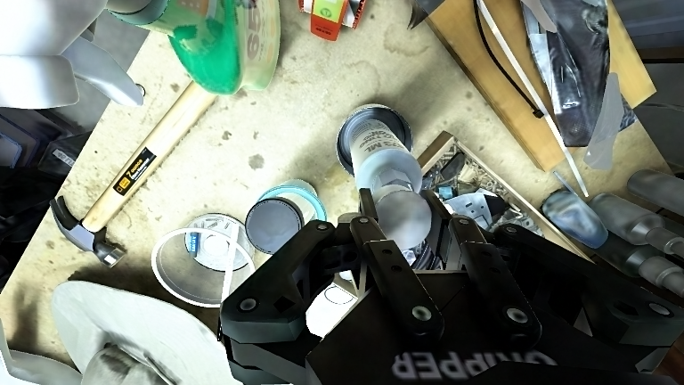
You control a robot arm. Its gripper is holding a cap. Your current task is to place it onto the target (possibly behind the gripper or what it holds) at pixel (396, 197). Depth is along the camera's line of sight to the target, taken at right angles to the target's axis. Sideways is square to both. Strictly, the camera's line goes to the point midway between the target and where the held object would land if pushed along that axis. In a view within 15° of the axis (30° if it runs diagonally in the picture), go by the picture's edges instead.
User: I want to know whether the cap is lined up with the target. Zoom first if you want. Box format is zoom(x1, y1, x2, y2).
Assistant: zoom(350, 140, 460, 250)
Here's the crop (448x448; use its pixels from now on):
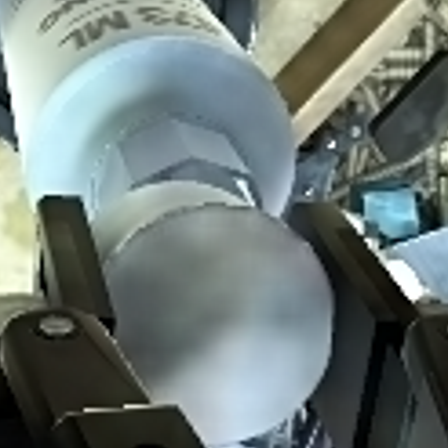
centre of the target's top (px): (191, 232)
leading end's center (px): (174, 287)
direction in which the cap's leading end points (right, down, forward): [-0.02, -0.14, 0.99]
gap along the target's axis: 2.14 cm
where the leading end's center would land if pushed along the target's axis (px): (151, 228)
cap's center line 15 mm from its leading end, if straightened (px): (193, 336)
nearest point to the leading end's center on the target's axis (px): (219, 290)
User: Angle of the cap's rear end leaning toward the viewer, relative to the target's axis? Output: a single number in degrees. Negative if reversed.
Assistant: 14
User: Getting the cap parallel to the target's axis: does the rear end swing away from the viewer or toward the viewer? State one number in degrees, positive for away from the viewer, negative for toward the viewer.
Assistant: 14
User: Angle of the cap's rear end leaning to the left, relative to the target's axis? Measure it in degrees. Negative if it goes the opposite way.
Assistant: -7
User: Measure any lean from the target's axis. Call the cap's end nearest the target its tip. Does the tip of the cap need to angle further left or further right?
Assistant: Further right
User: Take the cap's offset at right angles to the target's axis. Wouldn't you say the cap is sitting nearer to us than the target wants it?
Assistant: Yes
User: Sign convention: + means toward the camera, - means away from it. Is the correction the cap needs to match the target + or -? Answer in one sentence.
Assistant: The correction is -.
